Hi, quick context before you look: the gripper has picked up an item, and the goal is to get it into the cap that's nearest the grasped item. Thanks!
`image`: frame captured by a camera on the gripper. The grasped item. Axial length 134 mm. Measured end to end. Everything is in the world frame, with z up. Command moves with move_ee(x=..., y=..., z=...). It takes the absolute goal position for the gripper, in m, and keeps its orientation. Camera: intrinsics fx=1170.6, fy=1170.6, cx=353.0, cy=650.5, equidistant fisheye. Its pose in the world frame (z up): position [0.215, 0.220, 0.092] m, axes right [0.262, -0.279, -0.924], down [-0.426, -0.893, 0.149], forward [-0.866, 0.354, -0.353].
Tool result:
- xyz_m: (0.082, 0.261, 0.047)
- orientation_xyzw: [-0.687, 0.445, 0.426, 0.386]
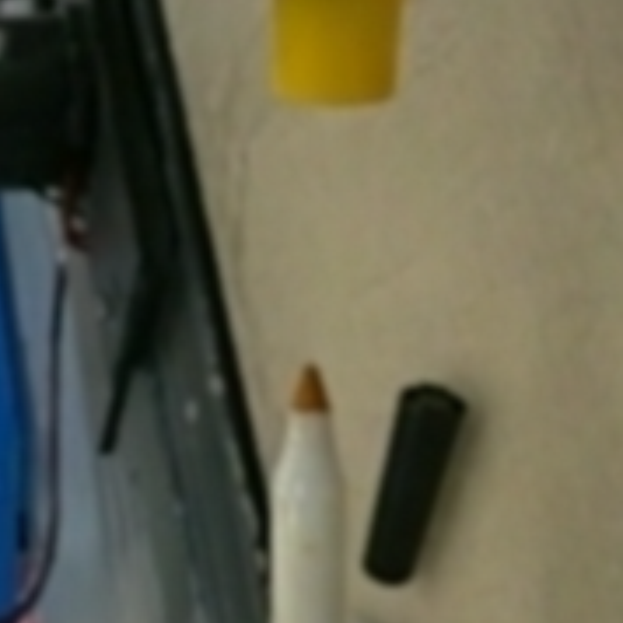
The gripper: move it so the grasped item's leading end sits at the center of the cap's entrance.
move_ee(x=0.107, y=0.273, z=0.048)
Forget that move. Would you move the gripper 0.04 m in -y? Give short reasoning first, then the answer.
Now at (0.082, 0.261, 0.047)
Move by (0.000, -0.040, 0.000)
x: 0.082 + 0.000 = 0.082
y: 0.261 - 0.040 = 0.221
z: 0.047 + 0.000 = 0.047
So: move_ee(x=0.082, y=0.221, z=0.047)
